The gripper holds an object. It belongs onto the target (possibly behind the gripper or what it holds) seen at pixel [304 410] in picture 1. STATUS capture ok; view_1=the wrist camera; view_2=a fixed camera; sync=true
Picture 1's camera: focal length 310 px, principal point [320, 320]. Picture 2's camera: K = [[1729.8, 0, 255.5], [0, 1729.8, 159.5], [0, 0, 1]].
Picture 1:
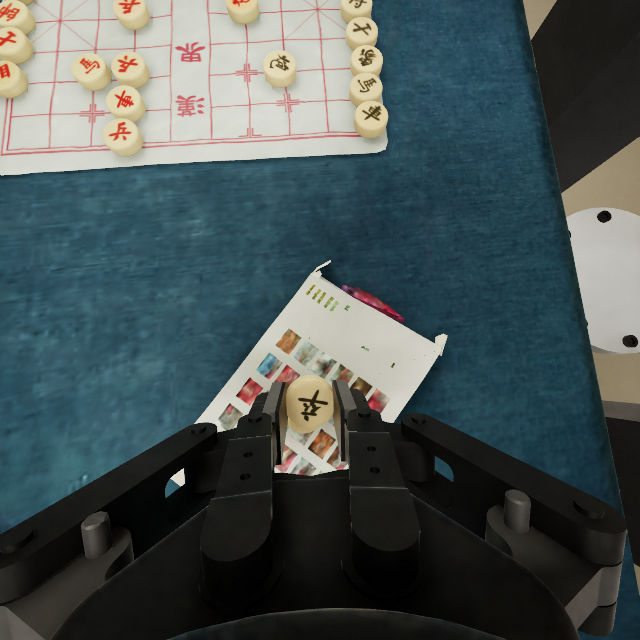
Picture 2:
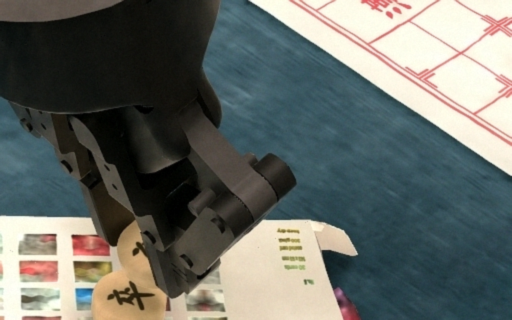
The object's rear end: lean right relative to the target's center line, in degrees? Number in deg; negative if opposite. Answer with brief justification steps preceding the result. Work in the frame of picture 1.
Leading end at [309, 397]
10 mm back along its center line: [310, 405]
If it were straight, that would be at [309, 399]
The difference has a component of 0.4 px right
At about 2.03 px/mm, that's 0.4 / 2.03 = 0.2 mm
Its rear end leans asin(0.2 / 10) = 1° that way, so its leading end points left
=> 1
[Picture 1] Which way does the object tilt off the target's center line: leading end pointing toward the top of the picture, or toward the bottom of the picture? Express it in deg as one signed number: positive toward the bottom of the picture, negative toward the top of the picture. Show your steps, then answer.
Leading end at [309, 397]
10 mm back along its center line: [310, 405]
If it were straight, that would be at [309, 399]
The difference has a component of 6.3 px toward the bottom of the picture
At about 2.09 px/mm, that's 6.3 / 2.09 = 3.0 mm
Its rear end leans asin(3.0 / 10) = 17° that way, so its leading end points toward the top of the picture
=> -17
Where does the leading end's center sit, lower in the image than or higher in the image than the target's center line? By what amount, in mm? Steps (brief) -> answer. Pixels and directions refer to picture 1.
Leading end at [309, 397], target at [304, 410]
Gap along the axis ≈ 15.3 mm
Pushed straight on, it lands at [310, 395]
Its miss has a component of 14.8 px toward the top of the picture
Scale that way ≈ 1.81 px/mm
Offset = 14.8 / 1.81 = 8.2 mm
=> 8.2 mm higher
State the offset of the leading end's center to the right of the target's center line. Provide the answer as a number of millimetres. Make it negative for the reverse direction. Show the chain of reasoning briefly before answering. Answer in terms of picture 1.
Leading end at [309, 397], target at [304, 410]
Gap along the axis ≈ 15.3 mm
Pushed straight on, it lands at [310, 395]
Its miss has a component of 6.0 px right
Scale that way ≈ 1.75 px/mm
Offset = 6.0 / 1.75 = 3.4 mm
=> 3.4
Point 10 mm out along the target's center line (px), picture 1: [303, 412]
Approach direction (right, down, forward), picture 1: [-0.02, 0.17, 0.99]
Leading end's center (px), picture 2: [158, 258]
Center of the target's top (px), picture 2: [129, 293]
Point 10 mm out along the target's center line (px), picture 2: [132, 273]
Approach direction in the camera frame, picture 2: [-0.12, 0.74, 0.67]
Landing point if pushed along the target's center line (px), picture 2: [154, 289]
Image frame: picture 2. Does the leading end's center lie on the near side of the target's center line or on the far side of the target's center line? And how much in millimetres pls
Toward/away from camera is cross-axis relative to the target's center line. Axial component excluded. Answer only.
3.2 mm to the far side
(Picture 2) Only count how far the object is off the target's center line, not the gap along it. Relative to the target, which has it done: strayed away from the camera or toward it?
away
